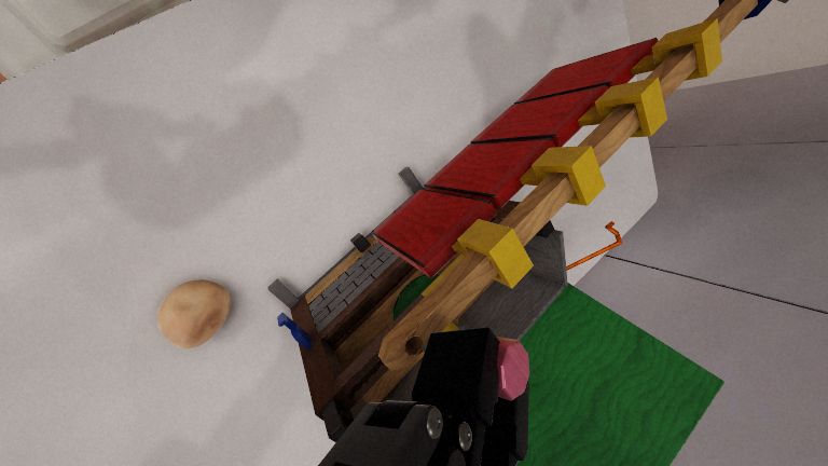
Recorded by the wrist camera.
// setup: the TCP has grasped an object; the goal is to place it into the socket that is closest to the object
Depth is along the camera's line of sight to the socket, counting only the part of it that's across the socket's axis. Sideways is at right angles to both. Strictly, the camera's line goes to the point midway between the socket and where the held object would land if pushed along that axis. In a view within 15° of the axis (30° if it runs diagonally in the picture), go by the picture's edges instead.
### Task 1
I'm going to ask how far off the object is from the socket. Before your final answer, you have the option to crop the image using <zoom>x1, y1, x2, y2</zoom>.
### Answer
<zoom>350, 290, 460, 400</zoom>
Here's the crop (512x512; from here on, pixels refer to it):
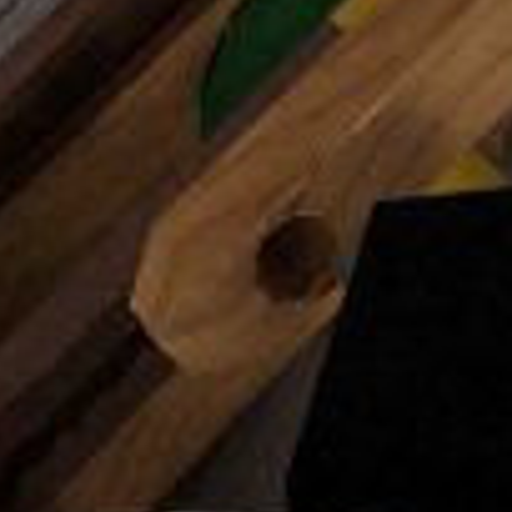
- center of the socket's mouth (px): (297, 256)
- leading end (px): (343, 269)
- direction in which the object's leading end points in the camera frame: [-0.69, 0.09, 0.72]
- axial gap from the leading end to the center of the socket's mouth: 4.2 mm
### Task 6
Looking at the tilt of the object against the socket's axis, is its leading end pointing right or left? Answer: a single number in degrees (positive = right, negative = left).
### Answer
-24
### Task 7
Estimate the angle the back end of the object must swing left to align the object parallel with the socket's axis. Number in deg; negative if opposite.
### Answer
24
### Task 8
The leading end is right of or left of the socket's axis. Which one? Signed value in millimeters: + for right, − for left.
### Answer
1.7
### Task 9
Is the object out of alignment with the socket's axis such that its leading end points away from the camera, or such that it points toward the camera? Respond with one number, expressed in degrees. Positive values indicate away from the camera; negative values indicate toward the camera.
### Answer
1
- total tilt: 24°
